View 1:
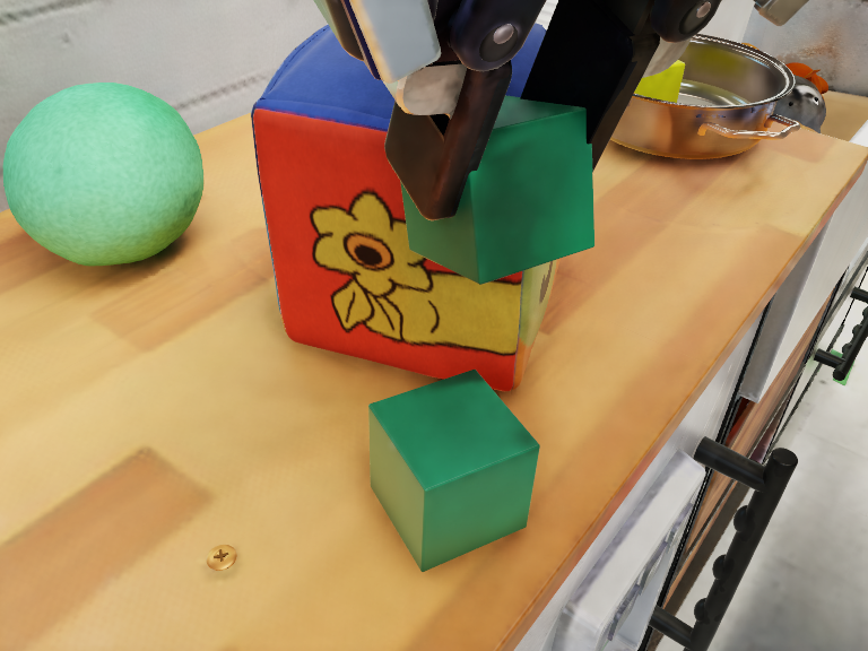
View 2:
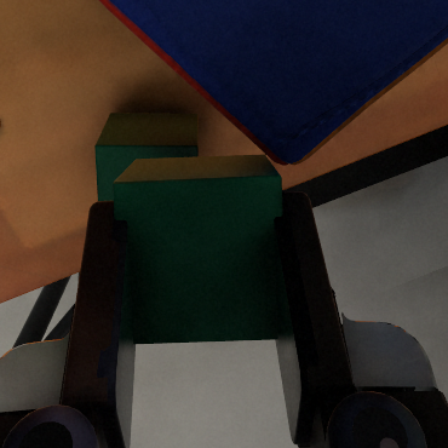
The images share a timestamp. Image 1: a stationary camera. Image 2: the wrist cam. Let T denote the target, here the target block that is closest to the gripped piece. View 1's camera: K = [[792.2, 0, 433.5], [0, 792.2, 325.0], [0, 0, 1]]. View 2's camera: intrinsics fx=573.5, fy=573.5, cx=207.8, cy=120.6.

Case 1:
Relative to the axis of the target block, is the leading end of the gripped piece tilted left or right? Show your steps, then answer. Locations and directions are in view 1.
Leading end at (499, 249)
20 mm back along its center line: (492, 158)
If it were straight, that would be at (507, 165)
The difference has a component of 16.2 px left
At about 4.9 px/mm, that's 16.2 / 4.9 = 3.3 mm
Its tail end leans asin(3.3 / 20) = 9° that way, so its leading end points right
Final answer: right

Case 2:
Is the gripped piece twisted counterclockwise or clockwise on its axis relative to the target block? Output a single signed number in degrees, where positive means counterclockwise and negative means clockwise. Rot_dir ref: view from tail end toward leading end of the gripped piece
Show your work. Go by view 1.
Across its leading end, its midline runs from (441, 267) to (552, 232)
Matched to the target block, that would run from (440, 266) to (554, 233)
So it's rolled about 3° counterclockwise
Final answer: 3

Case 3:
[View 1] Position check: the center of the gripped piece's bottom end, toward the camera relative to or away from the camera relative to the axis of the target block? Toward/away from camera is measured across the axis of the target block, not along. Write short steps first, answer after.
View 1: leading end at (499, 249), target block at (452, 423)
View 2: leading end at (202, 220), target block at (147, 192)
Let g be the gap along the axis, d the offset away from view 1's camera, and s the offset to the right in view 1
s ≈ 7.0 mm
In view 1 it looks 38.3 mm out along the axis: 0.71 g + 0.71 d - 0.02 s = 38.3
In view 2 it looks 4.0 mm out along the axis: 0.46 g - 0.82 d + 0.34 s = 4.0
Solving: g = 35.9 mm, d = 18.2 mm
Final answer: away

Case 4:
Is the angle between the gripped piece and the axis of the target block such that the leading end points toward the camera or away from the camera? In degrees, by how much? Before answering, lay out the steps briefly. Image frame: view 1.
If it were straight, the gripped piece would be seen about 58° from end-on
It's seen about 70° from end-on
Its tail end leans 70 - 58 = 12° away from the camera, so its leading end points toward the camera
Final answer: toward, 12°

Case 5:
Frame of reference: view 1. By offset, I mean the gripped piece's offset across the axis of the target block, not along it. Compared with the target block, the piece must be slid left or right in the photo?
Left

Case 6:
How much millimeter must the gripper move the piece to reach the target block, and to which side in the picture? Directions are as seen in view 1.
7.0 mm to the left
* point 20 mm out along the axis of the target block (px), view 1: (457, 356)
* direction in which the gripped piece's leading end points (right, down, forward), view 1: [0.11, 0.90, 0.42]
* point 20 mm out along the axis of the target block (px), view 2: (140, 227)
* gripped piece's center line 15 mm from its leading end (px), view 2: (201, 239)
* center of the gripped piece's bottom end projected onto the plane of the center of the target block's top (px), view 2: (202, 157)
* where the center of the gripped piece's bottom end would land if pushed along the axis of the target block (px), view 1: (486, 374)
